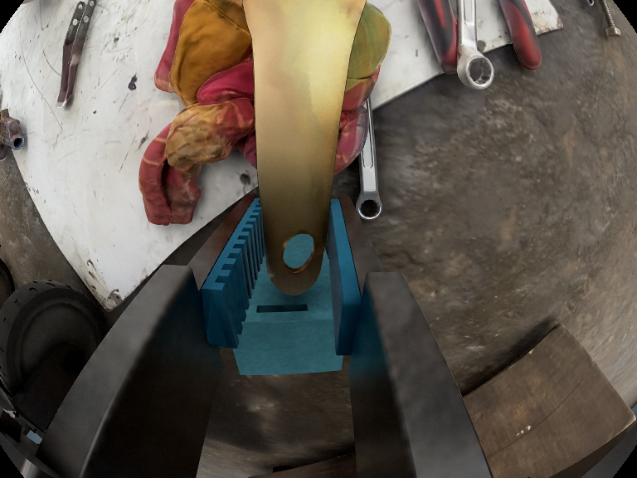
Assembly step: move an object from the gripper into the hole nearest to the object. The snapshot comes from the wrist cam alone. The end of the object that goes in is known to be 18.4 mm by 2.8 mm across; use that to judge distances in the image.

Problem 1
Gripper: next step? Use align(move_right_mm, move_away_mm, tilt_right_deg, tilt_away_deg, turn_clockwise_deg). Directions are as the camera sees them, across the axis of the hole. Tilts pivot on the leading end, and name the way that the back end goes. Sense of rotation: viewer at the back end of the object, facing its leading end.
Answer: align(-4.8, 2.7, -1, 2, 2)
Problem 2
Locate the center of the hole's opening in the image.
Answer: [282, 308]
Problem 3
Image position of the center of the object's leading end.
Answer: [294, 293]
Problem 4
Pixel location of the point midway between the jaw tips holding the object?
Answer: [296, 219]
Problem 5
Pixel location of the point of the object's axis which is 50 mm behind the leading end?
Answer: [294, 150]
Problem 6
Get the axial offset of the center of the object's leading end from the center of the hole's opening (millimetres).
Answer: 9.0 mm
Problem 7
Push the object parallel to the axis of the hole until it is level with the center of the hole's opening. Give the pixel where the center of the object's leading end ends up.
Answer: [294, 312]
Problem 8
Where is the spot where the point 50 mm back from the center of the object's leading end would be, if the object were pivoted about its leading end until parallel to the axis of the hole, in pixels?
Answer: [292, 150]
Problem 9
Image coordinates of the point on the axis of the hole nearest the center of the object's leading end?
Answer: [280, 289]
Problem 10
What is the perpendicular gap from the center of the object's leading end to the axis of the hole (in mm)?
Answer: 5.5 mm
